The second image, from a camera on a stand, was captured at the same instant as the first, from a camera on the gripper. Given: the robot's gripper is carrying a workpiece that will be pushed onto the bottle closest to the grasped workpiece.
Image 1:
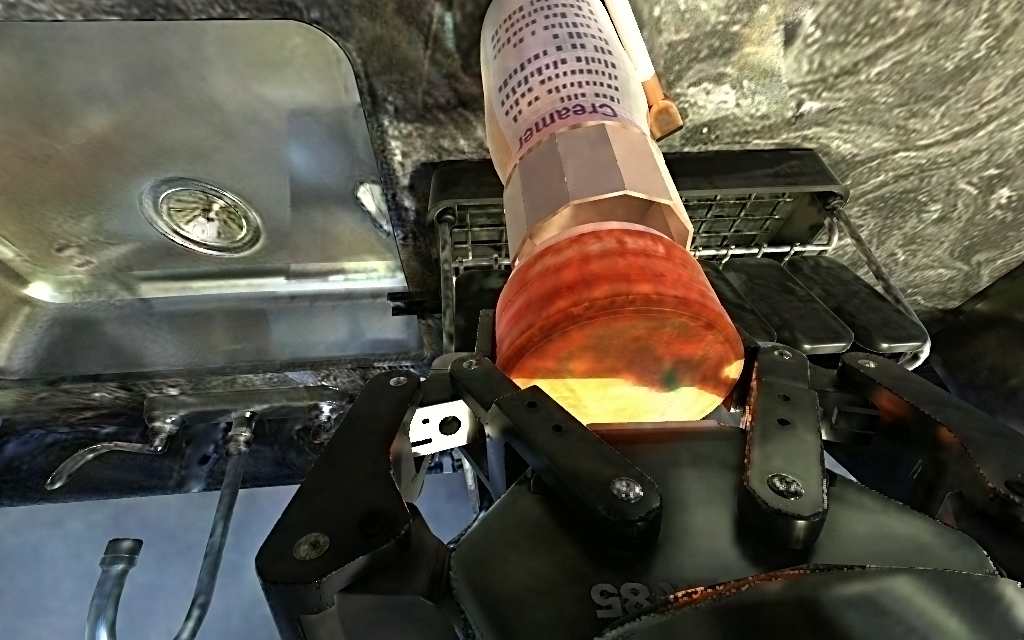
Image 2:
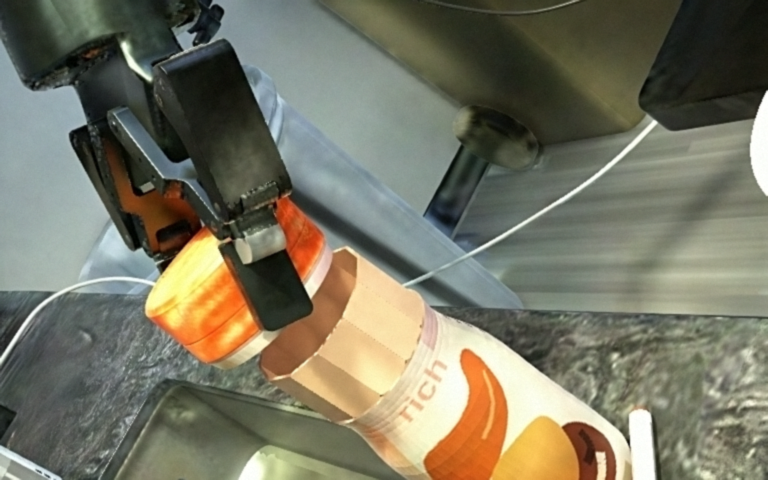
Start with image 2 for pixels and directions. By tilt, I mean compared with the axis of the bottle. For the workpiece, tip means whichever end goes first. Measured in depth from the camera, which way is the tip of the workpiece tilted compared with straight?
Toward the camera
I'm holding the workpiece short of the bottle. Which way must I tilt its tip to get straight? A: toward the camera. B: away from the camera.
B
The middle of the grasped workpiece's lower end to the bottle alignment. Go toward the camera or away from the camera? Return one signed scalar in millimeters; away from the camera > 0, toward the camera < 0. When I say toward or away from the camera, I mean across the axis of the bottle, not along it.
-1.9
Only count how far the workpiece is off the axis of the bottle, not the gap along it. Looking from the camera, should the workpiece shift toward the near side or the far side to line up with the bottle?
Near side
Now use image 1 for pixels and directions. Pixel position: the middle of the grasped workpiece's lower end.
[595, 301]
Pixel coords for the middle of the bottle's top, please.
[600, 262]
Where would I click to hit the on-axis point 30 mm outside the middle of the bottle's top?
[618, 333]
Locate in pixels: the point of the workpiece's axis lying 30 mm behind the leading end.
[610, 368]
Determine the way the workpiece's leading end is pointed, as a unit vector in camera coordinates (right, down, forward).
[-0.02, -0.72, 0.69]
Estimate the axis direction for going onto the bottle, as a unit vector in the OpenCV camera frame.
[-0.08, -0.83, 0.55]
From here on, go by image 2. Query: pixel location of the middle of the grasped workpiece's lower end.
[274, 307]
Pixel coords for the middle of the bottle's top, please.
[308, 312]
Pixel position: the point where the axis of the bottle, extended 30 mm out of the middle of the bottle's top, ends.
[251, 273]
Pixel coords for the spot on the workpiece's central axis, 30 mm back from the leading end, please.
[221, 258]
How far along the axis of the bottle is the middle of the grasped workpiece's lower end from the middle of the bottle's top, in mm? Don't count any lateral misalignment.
12.9 mm
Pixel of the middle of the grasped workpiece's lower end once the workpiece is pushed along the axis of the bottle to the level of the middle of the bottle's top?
[298, 323]
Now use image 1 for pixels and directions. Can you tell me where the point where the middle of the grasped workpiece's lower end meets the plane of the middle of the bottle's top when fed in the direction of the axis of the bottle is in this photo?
[589, 272]
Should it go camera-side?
Yes.
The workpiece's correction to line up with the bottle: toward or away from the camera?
Toward
